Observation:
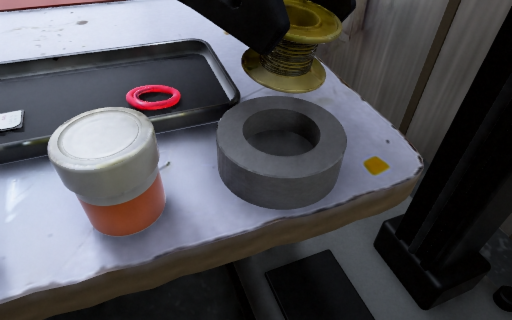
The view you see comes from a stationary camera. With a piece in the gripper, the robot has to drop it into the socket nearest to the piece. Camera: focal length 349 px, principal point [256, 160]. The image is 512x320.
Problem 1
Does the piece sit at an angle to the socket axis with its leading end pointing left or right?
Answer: Left
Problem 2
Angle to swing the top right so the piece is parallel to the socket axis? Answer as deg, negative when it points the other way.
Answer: -8
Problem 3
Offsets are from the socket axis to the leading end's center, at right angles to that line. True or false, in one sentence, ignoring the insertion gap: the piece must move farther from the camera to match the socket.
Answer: False, it must not move farther from the camera.
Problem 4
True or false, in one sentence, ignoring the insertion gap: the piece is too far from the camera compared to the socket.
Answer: True, it is too far from the camera.
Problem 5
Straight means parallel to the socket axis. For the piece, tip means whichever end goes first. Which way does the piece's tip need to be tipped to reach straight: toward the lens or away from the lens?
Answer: Toward the lens, by 3°.
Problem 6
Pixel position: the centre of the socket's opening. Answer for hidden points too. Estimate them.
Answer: [281, 130]
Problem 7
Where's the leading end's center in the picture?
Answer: [283, 68]
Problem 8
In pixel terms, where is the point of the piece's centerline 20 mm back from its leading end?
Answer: [296, 15]
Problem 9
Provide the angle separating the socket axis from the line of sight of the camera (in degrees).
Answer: 52 degrees
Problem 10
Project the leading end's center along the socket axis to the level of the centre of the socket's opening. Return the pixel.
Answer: [277, 126]
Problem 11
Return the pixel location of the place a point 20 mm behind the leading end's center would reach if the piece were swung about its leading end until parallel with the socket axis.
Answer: [288, 13]
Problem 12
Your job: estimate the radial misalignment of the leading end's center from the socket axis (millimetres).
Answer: 2.8 mm
